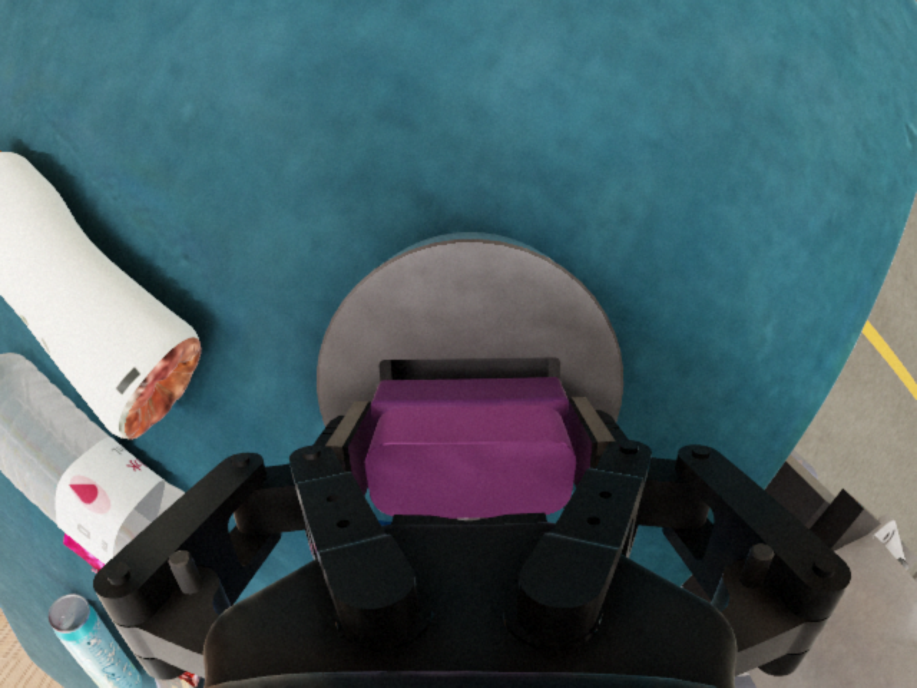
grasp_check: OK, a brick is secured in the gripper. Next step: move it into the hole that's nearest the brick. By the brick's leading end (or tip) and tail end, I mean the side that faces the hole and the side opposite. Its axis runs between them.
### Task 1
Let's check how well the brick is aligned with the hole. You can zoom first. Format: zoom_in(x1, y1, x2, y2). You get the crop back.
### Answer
zoom_in(280, 240, 570, 530)
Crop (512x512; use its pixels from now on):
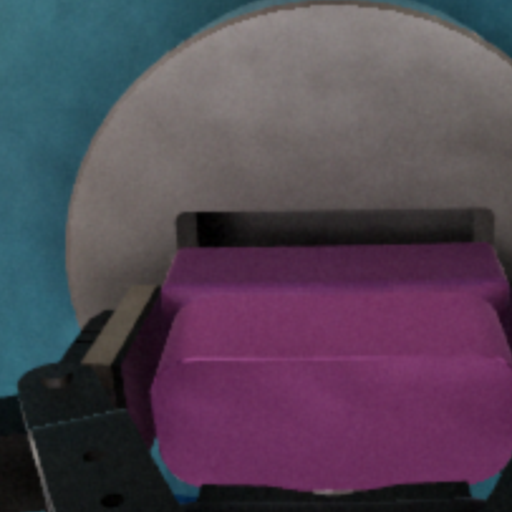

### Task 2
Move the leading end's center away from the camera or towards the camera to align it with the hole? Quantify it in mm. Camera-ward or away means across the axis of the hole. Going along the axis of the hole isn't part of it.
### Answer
5.9 mm towards

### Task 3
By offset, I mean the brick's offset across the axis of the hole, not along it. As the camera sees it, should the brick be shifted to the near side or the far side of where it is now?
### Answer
the near side

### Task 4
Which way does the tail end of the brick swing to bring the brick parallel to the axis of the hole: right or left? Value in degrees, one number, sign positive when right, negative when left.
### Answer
0

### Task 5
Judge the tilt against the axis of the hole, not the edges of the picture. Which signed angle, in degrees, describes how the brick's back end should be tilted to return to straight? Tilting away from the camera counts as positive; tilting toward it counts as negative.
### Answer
-3°

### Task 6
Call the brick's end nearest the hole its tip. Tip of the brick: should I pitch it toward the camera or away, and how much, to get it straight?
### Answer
Away, 3°

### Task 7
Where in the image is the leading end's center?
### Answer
(335, 314)

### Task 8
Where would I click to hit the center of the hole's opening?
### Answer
(335, 283)

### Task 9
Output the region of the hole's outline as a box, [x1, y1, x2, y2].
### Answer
[174, 207, 495, 351]

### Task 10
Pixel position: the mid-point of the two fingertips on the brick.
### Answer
(336, 330)

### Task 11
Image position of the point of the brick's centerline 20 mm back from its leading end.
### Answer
(336, 368)

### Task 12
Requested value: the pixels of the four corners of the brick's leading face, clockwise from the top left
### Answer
(174, 247), (494, 241), (483, 372), (189, 377)

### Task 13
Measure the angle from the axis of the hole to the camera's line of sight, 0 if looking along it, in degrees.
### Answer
25

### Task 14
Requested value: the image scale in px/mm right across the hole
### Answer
4.8

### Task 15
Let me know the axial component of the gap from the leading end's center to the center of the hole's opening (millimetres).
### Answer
2.6

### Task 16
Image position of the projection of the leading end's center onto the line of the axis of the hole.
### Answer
(335, 289)

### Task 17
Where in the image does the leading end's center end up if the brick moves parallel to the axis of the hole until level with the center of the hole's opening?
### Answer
(335, 308)

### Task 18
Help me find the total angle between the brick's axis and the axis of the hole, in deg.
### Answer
3
